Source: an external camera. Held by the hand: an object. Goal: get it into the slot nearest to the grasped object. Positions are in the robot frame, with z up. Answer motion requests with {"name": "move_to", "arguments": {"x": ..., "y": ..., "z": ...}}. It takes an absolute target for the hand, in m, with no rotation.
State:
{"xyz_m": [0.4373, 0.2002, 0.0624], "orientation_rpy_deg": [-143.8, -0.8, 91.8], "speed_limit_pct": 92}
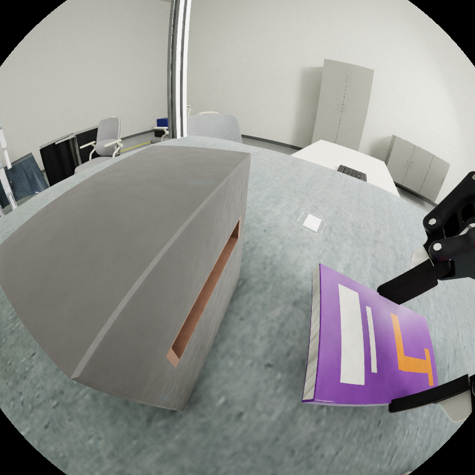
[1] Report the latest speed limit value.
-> 92%
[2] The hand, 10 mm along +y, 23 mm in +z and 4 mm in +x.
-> {"name": "move_to", "arguments": {"x": 0.4413, "y": 0.2102, "z": 0.0854}}
